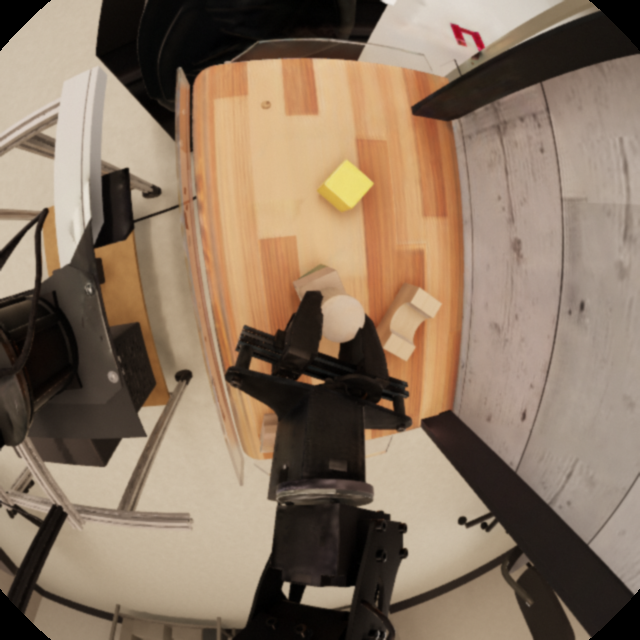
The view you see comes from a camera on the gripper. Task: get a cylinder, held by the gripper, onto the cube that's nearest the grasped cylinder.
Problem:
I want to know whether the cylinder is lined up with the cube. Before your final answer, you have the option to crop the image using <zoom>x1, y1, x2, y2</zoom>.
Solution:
<zoom>250, 230, 400, 380</zoom>
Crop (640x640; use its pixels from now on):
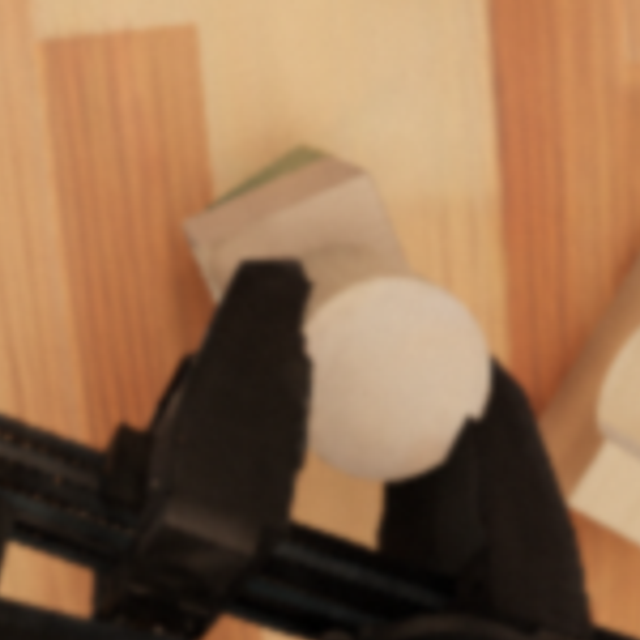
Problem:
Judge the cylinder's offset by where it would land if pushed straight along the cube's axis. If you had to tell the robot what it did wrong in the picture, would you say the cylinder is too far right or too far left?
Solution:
I'd say it's too far right.
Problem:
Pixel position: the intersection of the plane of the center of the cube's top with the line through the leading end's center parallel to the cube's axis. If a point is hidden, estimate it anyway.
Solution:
(338, 330)
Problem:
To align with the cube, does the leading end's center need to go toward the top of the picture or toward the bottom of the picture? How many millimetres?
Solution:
up, 6 mm
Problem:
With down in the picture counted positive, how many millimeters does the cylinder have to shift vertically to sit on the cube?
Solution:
-6 mm
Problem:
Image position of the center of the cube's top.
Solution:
(323, 295)
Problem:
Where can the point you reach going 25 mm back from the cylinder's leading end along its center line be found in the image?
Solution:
(381, 372)
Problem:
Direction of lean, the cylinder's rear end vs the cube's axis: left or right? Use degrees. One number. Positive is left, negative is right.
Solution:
-1
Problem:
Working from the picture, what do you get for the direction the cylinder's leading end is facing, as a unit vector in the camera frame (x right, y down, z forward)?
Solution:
[-0.19, -0.26, 0.95]
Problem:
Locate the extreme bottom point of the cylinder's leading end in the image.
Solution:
(339, 418)
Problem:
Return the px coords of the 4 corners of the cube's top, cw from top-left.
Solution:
(197, 247), (372, 168), (441, 341), (275, 419)
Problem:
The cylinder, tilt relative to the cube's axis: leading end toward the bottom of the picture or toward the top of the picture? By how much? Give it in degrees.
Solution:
0°
